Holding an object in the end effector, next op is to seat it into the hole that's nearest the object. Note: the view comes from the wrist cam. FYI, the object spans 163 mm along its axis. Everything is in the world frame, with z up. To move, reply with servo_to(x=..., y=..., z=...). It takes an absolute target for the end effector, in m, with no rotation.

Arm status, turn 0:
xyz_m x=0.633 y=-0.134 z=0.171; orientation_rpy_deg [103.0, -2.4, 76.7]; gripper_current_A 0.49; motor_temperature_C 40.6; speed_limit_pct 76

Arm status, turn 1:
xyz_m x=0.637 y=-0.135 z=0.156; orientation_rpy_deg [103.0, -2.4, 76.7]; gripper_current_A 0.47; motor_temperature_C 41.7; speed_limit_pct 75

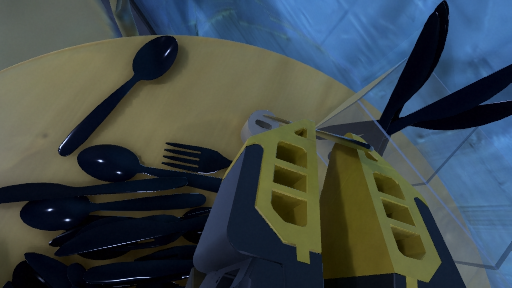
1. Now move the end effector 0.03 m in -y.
servo_to(x=0.637, y=-0.165, z=0.156)
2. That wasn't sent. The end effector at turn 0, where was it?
x=0.633 y=-0.134 z=0.171
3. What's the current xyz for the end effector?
x=0.637 y=-0.135 z=0.156
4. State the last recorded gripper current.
0.47 A
